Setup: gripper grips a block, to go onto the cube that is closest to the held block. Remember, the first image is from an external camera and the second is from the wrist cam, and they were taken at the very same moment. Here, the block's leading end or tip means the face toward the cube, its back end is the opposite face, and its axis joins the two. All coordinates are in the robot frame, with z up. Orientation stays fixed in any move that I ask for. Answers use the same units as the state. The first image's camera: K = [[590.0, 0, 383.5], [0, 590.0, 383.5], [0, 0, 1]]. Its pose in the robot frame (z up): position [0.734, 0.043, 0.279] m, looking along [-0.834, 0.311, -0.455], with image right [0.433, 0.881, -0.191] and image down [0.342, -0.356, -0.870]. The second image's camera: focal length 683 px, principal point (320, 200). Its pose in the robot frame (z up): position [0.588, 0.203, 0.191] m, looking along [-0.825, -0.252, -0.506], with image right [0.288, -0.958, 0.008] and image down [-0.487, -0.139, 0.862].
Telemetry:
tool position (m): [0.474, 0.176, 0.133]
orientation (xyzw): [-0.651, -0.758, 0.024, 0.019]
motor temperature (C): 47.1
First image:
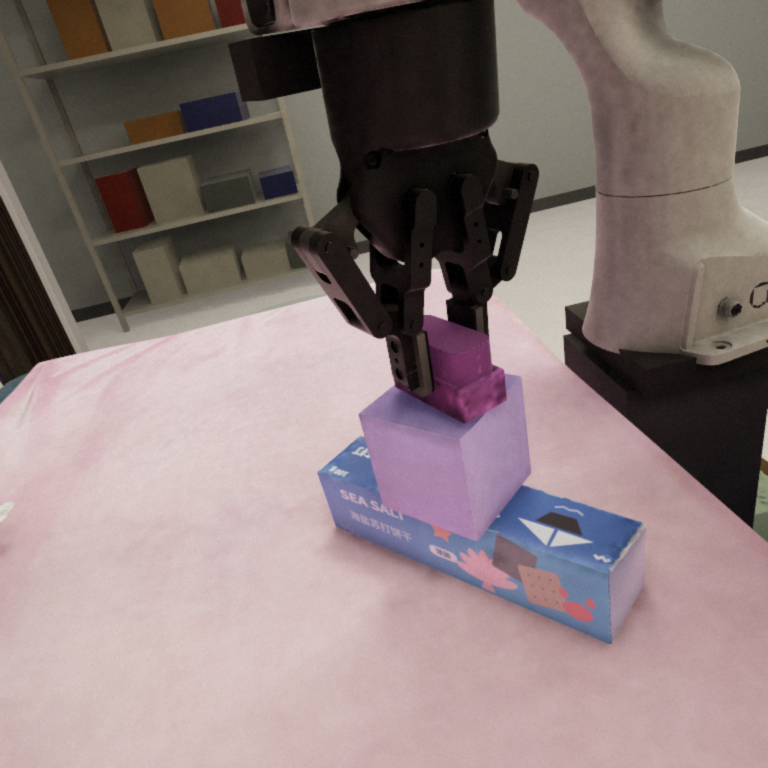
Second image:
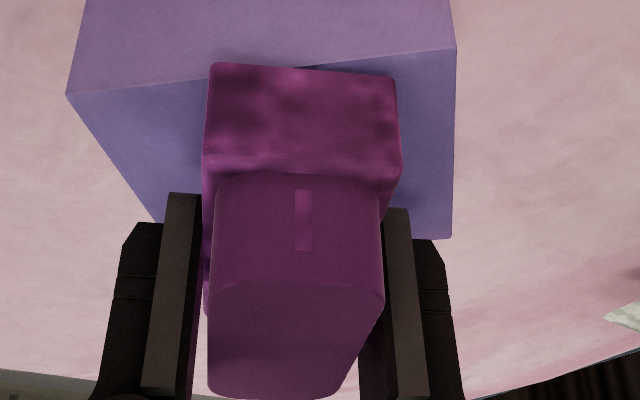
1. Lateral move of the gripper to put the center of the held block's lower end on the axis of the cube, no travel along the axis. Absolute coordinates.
[0.468, 0.174, 0.133]
